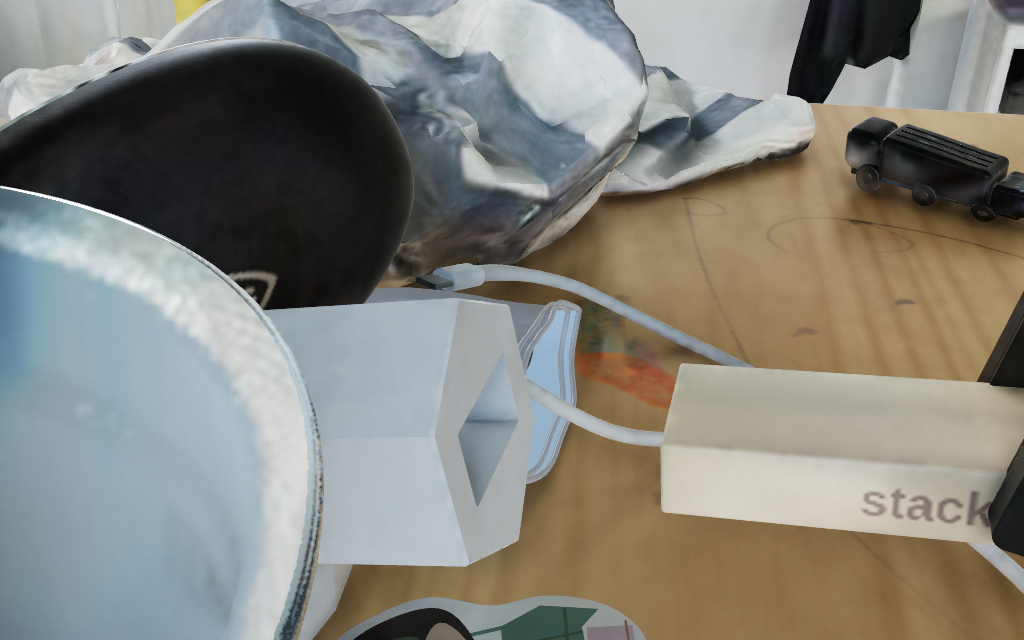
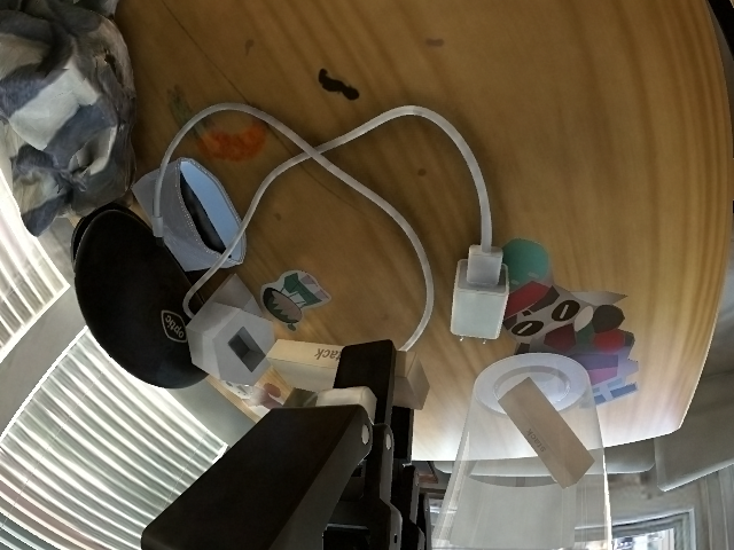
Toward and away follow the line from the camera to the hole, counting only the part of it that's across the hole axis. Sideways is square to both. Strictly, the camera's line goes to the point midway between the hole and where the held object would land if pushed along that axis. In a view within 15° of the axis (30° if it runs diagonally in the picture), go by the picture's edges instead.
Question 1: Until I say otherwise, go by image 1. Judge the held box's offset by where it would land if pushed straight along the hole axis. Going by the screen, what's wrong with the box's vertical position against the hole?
It's low

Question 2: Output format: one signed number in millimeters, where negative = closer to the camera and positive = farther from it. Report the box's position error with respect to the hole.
-0.8

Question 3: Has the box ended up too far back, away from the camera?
No

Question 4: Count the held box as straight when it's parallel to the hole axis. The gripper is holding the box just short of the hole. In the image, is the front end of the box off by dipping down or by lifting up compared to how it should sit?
up

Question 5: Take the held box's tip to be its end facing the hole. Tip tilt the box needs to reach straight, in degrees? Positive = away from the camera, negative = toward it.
+5°

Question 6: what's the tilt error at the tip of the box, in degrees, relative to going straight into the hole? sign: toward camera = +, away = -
+5°
